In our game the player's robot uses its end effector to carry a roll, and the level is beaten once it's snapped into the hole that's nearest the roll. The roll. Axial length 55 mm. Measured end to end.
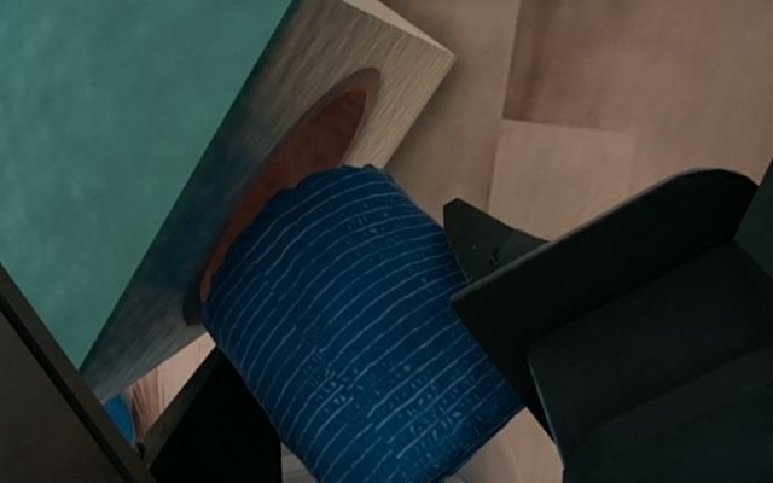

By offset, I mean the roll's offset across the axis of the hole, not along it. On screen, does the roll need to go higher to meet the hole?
Yes

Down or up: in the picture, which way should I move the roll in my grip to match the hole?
up

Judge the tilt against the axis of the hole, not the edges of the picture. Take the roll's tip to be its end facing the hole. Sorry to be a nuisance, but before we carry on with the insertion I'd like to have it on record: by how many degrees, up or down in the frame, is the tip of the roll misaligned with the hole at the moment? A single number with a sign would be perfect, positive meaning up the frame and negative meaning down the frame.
+14°

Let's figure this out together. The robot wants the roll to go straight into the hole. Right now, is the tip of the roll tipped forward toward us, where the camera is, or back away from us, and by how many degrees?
Back away from us, 15 degrees.

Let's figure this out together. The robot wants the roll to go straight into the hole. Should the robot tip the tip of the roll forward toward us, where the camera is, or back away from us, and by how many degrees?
Forward toward us, 15 degrees.
